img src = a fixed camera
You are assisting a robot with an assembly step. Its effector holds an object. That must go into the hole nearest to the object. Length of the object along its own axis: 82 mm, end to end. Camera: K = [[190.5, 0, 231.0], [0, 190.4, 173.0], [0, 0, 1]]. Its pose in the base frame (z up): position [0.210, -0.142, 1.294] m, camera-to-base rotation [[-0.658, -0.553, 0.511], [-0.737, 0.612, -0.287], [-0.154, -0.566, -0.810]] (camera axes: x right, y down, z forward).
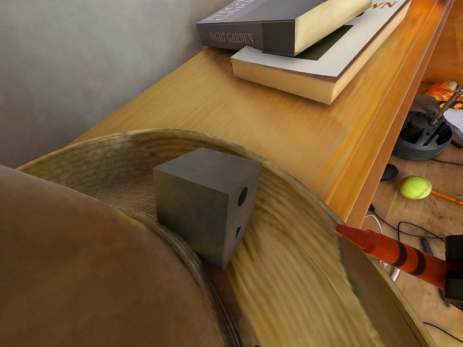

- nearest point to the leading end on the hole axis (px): x=335, y=227
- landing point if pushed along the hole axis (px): x=243, y=195
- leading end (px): x=336, y=226
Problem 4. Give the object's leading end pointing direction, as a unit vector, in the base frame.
[0.95, 0.31, 0.06]
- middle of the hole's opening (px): x=243, y=196
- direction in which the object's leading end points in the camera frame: [-0.86, -0.37, 0.34]
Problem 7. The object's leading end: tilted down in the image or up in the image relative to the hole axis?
up
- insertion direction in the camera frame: [-0.89, -0.27, 0.36]
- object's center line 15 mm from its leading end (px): x=386, y=249
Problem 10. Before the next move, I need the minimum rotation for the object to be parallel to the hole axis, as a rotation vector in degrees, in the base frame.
[-1, 3, 5]
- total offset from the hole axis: 0.7 mm
